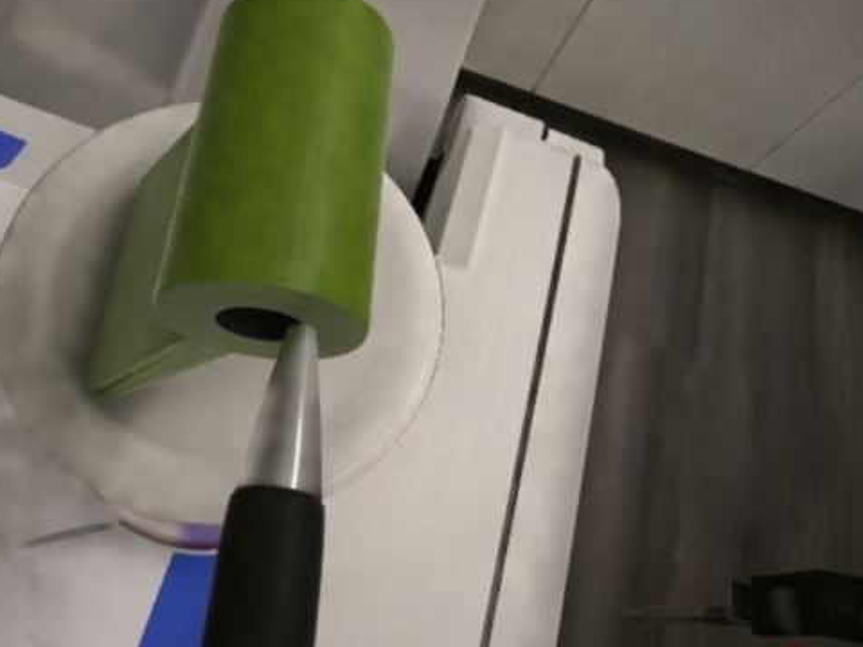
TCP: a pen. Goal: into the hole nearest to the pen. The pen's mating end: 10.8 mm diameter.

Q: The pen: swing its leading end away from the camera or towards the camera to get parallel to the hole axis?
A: towards
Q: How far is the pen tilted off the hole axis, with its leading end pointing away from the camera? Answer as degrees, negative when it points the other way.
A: 4
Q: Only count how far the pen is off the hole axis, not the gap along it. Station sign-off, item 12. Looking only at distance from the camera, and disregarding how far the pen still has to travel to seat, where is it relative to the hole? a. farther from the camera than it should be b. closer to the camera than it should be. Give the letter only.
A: b
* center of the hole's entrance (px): [260, 325]
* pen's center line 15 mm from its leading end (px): [284, 458]
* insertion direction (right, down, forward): [0.11, -0.87, 0.48]
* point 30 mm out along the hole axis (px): [218, 582]
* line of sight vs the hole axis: 70°
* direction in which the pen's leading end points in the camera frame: [0.10, -0.83, 0.54]
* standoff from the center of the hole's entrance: 2.8 mm
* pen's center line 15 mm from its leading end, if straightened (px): [283, 461]
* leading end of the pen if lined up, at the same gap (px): [257, 346]
